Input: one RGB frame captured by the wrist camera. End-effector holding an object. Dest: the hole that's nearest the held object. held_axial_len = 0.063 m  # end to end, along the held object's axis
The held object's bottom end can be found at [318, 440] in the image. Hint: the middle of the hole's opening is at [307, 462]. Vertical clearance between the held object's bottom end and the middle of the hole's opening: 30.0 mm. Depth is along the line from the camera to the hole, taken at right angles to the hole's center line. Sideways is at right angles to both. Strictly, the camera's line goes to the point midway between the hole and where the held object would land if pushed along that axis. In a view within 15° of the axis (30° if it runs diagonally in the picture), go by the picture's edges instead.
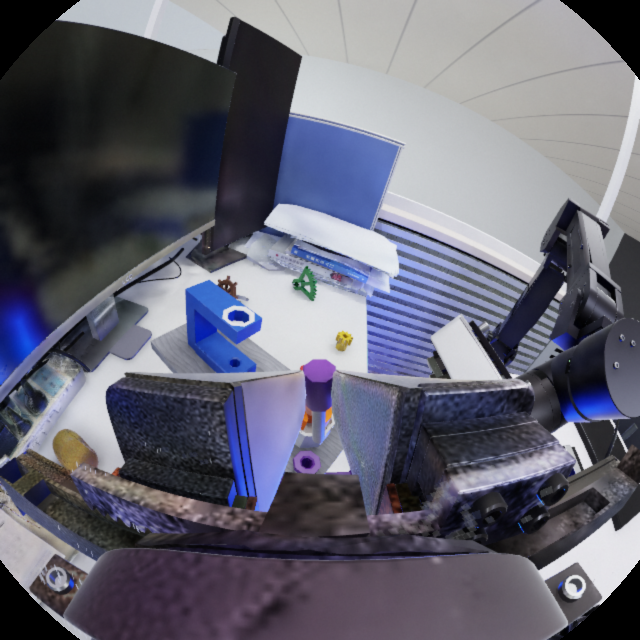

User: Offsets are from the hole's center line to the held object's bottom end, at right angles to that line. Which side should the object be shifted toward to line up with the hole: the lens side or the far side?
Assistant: the lens side
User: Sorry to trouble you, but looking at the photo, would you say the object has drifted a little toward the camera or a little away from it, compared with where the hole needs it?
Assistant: away
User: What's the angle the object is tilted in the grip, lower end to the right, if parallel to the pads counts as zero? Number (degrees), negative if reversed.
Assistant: 0.1
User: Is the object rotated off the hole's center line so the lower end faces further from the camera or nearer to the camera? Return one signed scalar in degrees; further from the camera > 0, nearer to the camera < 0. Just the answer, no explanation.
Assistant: 6.7
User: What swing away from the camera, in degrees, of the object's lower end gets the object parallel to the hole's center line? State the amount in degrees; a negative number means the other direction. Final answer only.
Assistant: -6.7
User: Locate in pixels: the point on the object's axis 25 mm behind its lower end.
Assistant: [318, 418]
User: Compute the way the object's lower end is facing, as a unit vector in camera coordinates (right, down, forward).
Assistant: [-0.01, 0.80, 0.61]
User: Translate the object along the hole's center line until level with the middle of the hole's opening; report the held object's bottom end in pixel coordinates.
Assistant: [307, 460]
